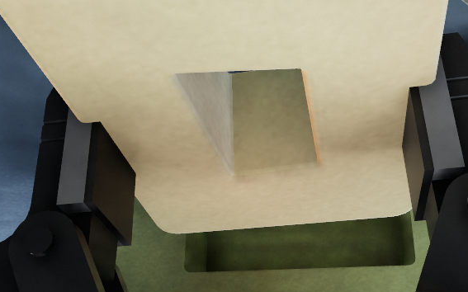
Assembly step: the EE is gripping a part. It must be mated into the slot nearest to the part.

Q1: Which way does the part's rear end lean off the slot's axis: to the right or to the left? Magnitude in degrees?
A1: 1° right
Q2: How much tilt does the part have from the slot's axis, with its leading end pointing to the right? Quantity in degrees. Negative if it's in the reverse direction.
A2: -1
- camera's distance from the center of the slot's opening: 19.8 cm
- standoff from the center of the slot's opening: 25 mm
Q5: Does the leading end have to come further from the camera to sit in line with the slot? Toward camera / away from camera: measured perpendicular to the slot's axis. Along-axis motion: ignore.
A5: no
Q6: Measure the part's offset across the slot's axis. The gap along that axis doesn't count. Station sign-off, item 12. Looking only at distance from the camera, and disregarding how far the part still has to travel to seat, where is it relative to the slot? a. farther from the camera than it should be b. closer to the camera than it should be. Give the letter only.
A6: a
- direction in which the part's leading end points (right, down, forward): [0.11, 0.46, 0.88]
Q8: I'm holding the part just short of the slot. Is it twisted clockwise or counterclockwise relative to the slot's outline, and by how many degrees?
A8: Counterclockwise, 3 degrees.
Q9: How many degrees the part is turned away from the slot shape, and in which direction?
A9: 3° counterclockwise
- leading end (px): (282, 177)
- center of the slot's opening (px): (296, 220)
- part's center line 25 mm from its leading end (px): (274, 131)
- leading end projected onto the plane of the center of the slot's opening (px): (289, 211)
